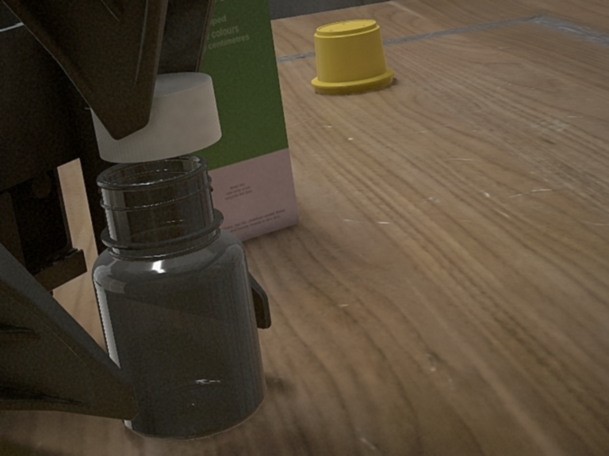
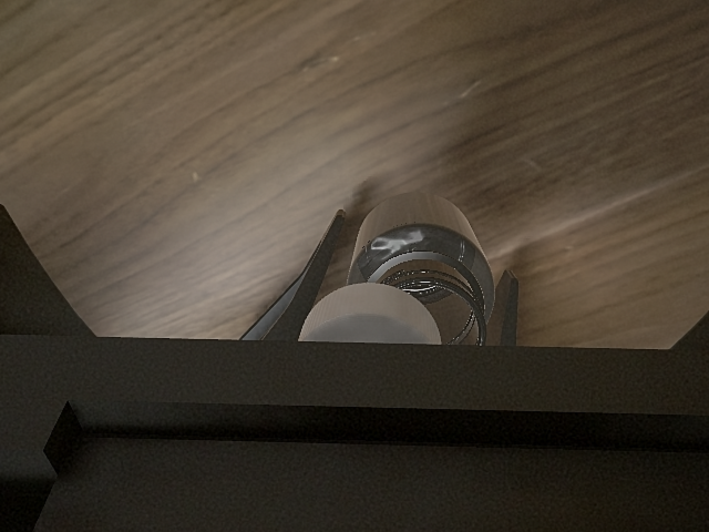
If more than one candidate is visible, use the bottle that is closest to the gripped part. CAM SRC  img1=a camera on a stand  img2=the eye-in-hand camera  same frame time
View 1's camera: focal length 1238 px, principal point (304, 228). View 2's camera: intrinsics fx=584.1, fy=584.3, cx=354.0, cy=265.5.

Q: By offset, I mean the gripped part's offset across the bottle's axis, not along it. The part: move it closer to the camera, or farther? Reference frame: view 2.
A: Closer
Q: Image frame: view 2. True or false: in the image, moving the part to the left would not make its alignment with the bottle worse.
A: False
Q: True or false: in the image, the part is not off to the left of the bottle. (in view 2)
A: False
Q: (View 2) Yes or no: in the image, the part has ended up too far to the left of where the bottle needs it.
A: Yes
